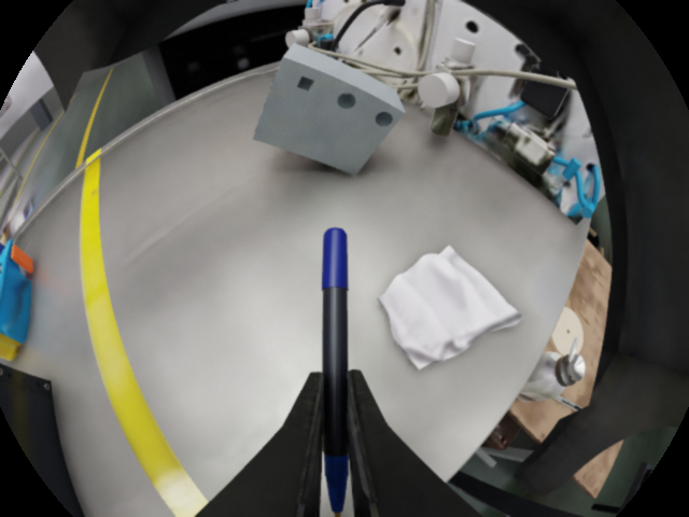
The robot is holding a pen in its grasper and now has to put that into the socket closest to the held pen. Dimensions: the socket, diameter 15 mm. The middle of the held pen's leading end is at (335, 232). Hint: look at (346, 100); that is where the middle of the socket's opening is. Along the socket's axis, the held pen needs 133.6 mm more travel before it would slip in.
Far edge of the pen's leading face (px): (335, 237)
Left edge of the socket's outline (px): (337, 100)
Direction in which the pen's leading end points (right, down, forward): [-0.01, -0.93, 0.37]
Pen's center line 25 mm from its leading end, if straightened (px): (334, 280)
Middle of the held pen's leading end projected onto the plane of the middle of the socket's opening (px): (338, 104)
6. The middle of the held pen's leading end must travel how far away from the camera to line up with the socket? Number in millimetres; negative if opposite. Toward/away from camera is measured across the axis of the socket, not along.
-3.3
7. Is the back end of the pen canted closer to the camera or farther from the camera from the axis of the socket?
Farther
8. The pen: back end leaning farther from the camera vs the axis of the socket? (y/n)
Yes
